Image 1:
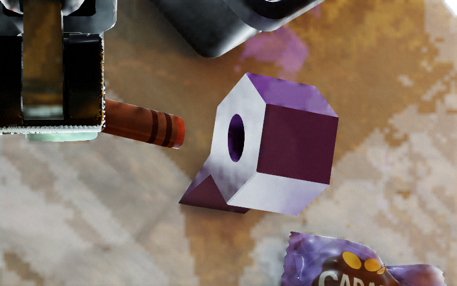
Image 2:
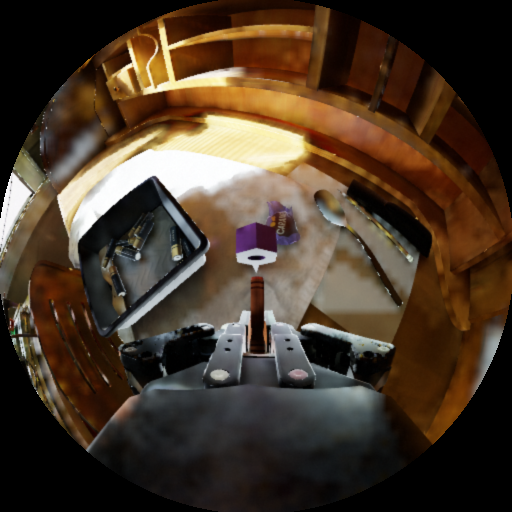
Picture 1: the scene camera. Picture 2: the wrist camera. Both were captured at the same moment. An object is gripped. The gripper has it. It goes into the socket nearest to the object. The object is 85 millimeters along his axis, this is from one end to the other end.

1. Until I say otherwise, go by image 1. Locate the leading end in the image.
[180, 133]
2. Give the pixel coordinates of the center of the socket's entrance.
[236, 137]
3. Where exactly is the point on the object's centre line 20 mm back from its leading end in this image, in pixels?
[125, 120]
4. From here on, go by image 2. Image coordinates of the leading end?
[257, 277]
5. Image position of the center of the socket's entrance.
[256, 257]
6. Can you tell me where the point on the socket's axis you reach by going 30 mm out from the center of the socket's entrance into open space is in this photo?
[257, 288]
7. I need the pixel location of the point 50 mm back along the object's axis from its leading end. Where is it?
[257, 330]
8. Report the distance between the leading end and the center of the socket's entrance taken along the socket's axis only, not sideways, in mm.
18.9 mm
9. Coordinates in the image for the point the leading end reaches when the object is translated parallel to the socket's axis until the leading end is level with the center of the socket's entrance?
[256, 259]
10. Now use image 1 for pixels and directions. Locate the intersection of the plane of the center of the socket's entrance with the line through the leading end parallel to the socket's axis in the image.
[232, 142]
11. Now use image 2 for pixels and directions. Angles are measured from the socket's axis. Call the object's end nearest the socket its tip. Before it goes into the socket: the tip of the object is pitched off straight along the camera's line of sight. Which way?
Away from the lens
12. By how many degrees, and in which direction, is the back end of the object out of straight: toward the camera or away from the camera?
3.5°, toward the camera
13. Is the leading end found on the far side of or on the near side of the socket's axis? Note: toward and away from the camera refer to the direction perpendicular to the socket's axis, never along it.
Far side
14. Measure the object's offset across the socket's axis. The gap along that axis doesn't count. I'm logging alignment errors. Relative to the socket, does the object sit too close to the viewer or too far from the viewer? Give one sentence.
It sits too far from the viewer.
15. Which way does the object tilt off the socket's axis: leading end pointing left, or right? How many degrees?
Right, 1.1°
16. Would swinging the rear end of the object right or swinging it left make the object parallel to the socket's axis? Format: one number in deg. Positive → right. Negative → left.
+1.1
